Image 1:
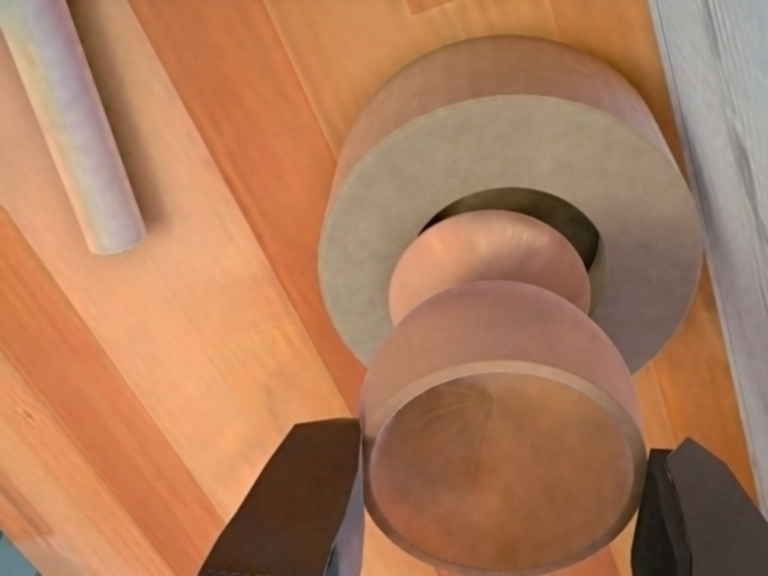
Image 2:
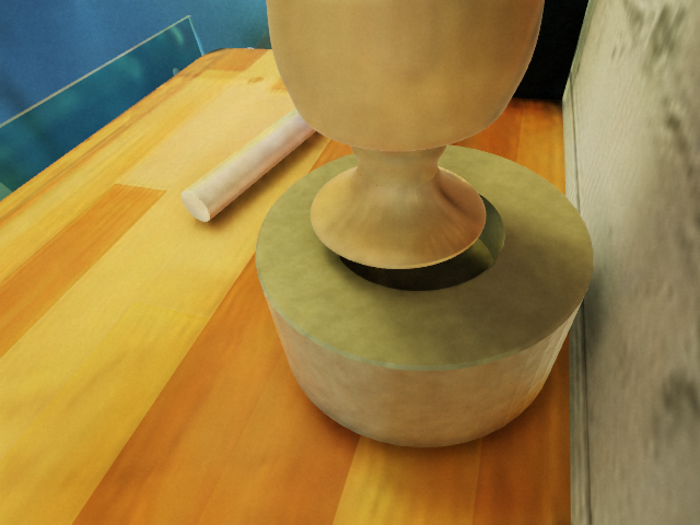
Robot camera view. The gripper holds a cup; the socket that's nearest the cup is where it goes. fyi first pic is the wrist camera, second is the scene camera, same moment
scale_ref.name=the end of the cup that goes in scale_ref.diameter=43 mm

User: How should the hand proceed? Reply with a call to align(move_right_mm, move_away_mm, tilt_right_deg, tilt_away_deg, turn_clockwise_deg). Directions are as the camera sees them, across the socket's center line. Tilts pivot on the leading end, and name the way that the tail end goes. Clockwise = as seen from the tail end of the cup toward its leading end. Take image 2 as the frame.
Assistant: align(4.9, 0.0, -2, -3, 0)
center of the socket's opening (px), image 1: [506, 276]
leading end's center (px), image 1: [488, 296]
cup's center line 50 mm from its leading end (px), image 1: [497, 447]
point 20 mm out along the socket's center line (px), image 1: [511, 331]
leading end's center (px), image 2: [396, 215]
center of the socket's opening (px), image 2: [415, 226]
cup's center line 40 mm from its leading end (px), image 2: [400, 44]
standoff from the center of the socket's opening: 4 mm
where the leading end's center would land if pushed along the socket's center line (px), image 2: [396, 226]
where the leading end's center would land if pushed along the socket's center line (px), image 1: [487, 286]

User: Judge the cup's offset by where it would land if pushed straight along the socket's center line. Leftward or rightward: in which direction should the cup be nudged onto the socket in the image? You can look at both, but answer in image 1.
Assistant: Rightward

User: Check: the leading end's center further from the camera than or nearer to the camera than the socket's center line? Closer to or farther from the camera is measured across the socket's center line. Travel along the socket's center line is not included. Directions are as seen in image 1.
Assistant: further

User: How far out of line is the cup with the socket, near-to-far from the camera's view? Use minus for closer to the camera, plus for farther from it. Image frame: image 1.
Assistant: +2 mm
